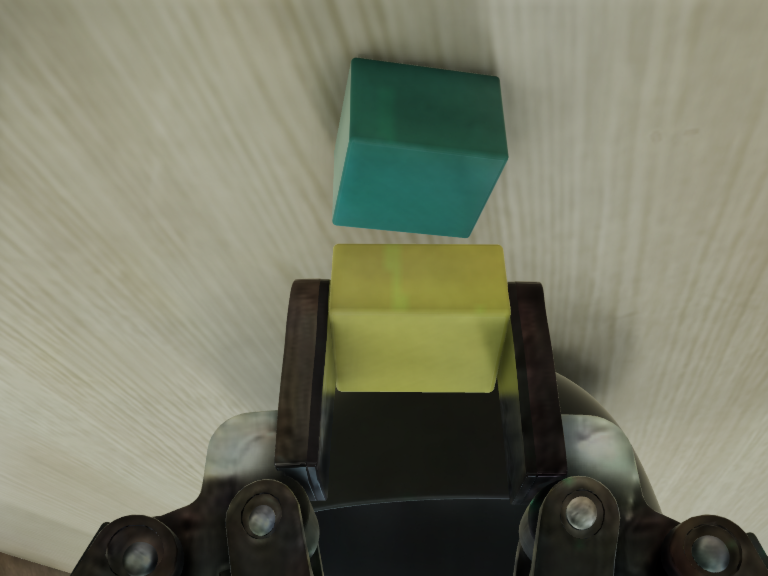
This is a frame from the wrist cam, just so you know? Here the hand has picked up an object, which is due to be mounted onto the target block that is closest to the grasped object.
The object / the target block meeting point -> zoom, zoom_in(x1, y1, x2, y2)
zoom_in(170, 40, 590, 460)
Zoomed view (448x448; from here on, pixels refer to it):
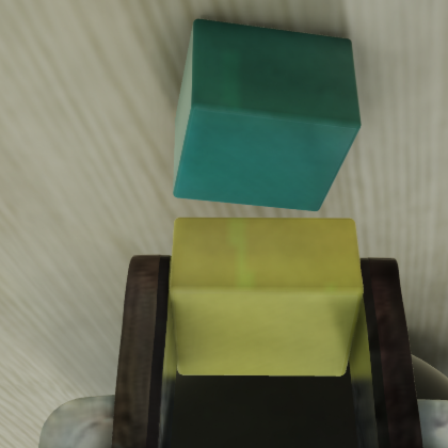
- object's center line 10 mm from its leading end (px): (263, 306)
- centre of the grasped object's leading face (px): (262, 263)
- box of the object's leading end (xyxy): [173, 214, 355, 305]
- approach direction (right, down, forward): [-0.01, -0.87, 0.50]
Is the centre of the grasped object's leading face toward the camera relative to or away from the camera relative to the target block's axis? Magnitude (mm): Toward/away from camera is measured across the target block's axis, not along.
4.0 mm toward
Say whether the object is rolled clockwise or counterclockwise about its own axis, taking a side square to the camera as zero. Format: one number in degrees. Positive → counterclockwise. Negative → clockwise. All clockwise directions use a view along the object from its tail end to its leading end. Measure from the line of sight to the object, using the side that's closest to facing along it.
-3
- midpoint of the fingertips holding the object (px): (263, 275)
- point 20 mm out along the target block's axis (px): (264, 245)
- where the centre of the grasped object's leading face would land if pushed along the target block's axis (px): (258, 153)
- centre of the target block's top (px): (261, 165)
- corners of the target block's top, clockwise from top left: (191, 105), (364, 125), (319, 214), (171, 199)
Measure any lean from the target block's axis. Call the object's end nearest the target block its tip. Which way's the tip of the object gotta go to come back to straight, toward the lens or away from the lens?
Toward
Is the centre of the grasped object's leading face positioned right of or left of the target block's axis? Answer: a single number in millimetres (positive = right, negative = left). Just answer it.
-0.5
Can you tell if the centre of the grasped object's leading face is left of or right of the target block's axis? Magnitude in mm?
0.5 mm left
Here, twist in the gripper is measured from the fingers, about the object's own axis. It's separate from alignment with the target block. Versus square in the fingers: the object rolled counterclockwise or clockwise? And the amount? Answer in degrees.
1° clockwise
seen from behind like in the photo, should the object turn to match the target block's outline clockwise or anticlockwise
clockwise
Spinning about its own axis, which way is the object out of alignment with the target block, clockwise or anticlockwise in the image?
It's out anticlockwise.
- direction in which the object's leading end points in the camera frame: [0.01, -0.79, 0.62]
